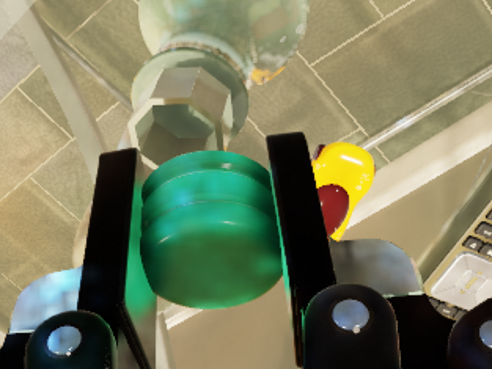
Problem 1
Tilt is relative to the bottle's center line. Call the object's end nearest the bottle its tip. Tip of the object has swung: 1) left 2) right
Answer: 1
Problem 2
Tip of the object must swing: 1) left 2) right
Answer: 2
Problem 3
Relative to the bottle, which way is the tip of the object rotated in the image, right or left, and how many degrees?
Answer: Left, 13 degrees
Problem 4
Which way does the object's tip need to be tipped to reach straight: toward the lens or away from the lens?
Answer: Away from the lens, by 6°.
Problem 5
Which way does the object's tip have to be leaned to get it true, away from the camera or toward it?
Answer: Away
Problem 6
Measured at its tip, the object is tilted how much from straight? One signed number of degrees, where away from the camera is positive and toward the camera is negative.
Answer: -6°
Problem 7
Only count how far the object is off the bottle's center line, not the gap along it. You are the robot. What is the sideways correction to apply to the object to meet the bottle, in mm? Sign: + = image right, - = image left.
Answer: -9.6 mm
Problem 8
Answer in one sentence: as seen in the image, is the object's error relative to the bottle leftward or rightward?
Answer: Its error is rightward.
